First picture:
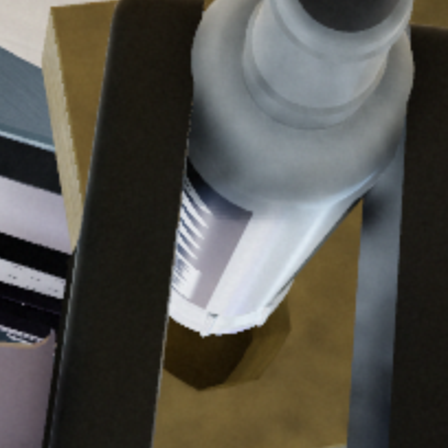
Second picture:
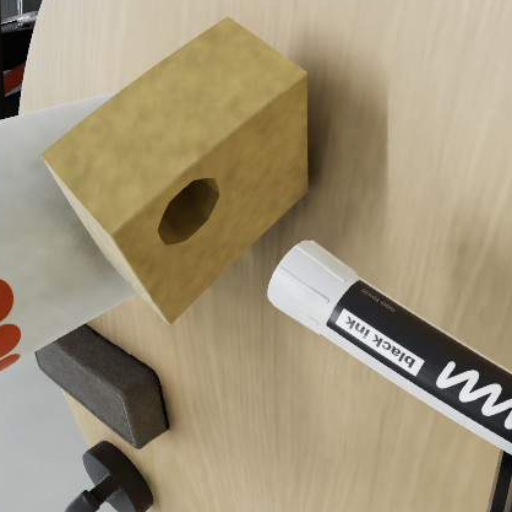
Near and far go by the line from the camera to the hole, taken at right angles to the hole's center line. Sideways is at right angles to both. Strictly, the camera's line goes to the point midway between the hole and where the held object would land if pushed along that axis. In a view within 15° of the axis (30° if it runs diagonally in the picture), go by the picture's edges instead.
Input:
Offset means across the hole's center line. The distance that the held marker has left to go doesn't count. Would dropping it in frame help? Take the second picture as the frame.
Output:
Yes
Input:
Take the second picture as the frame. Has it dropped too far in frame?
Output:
No
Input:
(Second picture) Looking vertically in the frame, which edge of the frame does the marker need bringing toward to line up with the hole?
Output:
The bottom edge
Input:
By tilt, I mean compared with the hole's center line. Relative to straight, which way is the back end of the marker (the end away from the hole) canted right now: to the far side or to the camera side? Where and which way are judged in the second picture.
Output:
Camera side
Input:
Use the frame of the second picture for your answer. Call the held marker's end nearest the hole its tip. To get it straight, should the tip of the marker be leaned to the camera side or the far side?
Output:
Lean it 3° to the camera side.
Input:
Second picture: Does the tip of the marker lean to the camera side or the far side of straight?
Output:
It leans to the far side, by 3°.
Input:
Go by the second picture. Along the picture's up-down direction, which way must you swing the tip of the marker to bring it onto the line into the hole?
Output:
Upward
